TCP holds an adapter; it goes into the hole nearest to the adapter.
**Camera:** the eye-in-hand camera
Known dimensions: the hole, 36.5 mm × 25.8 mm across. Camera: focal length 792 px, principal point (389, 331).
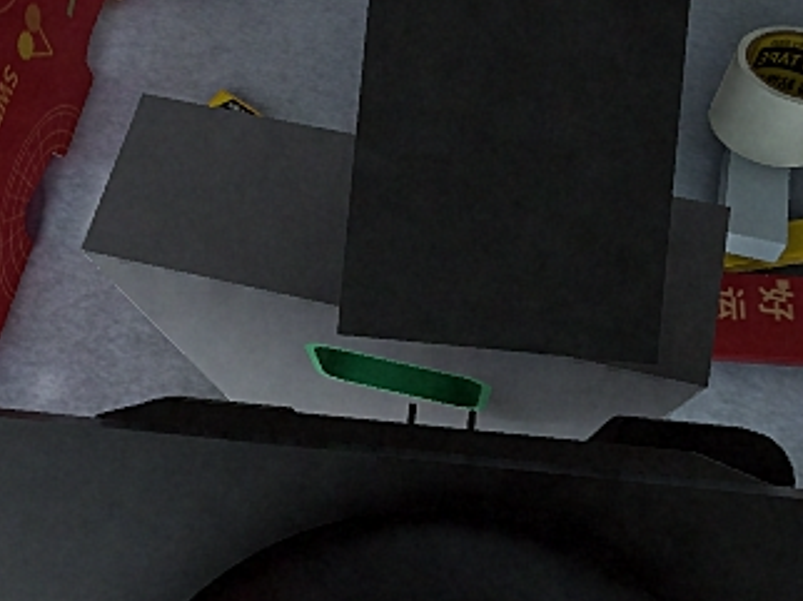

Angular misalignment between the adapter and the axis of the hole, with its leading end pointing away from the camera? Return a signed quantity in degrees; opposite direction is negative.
6
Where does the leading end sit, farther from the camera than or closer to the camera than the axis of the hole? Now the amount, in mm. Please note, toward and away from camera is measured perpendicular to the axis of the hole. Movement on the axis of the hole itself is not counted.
Unclear from this view: probably between 3.0 mm closer and 7.0 mm farther. I'd look again from closer, or from another side.
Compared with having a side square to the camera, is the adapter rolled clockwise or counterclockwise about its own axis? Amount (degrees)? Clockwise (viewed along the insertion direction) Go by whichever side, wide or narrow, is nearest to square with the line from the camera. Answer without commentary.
0°
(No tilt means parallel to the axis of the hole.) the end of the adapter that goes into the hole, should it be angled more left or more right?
right
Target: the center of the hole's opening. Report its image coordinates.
(398, 378)
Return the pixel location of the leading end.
(442, 410)
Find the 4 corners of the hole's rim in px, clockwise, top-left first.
(310, 343), (484, 382), (476, 410), (325, 375)
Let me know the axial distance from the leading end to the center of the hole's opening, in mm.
4.2 mm
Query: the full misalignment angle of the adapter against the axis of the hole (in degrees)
9°
